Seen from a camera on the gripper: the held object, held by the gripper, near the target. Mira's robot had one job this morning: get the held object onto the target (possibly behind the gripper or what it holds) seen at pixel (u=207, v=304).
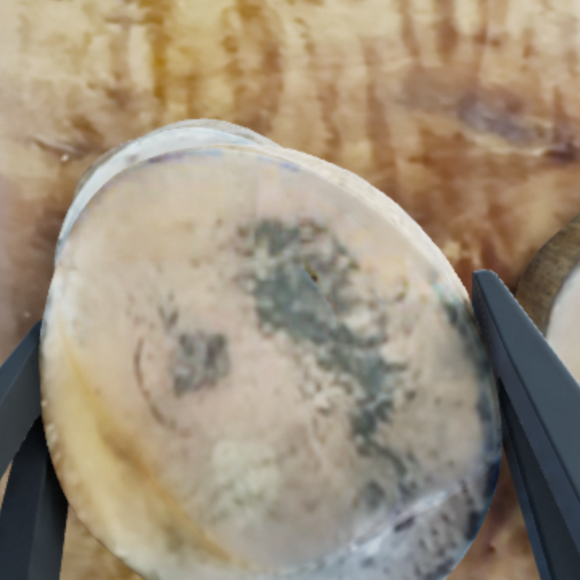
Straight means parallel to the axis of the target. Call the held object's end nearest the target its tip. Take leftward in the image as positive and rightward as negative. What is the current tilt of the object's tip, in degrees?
-5°
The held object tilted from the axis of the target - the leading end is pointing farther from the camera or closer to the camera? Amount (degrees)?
1° farther
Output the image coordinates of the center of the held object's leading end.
(279, 329)
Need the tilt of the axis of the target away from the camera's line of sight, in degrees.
19
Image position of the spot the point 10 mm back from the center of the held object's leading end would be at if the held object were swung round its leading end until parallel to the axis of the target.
(277, 348)
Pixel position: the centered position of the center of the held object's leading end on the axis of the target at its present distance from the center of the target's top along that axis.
(200, 318)
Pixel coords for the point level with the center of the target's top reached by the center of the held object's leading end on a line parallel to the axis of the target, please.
(281, 314)
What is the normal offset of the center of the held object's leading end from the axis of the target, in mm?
16
